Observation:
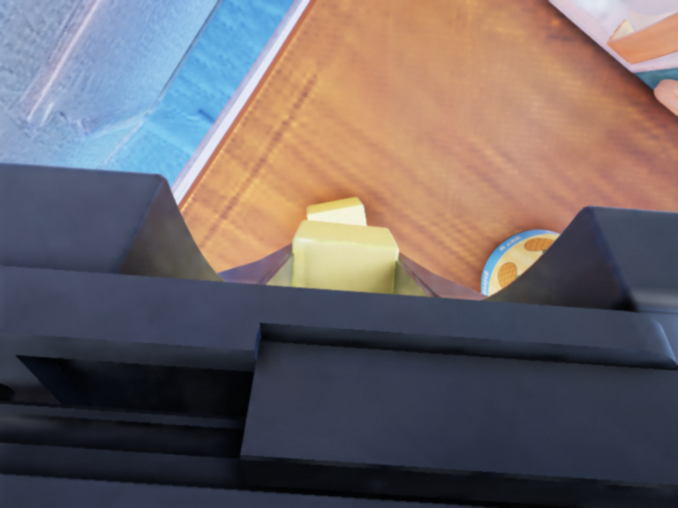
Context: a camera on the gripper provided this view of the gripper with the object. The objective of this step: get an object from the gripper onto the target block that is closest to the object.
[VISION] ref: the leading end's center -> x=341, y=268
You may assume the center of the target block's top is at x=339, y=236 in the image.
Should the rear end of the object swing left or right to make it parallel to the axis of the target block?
Right

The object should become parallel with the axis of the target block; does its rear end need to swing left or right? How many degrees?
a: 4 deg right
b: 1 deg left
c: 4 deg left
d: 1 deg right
a

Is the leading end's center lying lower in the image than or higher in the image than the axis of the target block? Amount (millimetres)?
9.5 mm higher

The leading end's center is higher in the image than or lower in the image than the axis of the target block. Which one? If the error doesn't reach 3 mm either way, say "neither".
Higher

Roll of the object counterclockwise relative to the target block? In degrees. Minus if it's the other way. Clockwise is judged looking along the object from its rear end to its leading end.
-15

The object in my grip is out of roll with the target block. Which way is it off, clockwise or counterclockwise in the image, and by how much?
Clockwise, by 15°.
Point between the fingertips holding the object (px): x=339, y=256
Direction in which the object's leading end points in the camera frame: [0.00, -0.23, 0.97]

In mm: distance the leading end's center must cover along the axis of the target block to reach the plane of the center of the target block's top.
Unclear when looking along the axis: probably 82 to 109 mm. A look from the side would settle it.
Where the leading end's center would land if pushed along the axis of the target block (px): x=328, y=218
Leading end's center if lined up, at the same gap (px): x=359, y=295
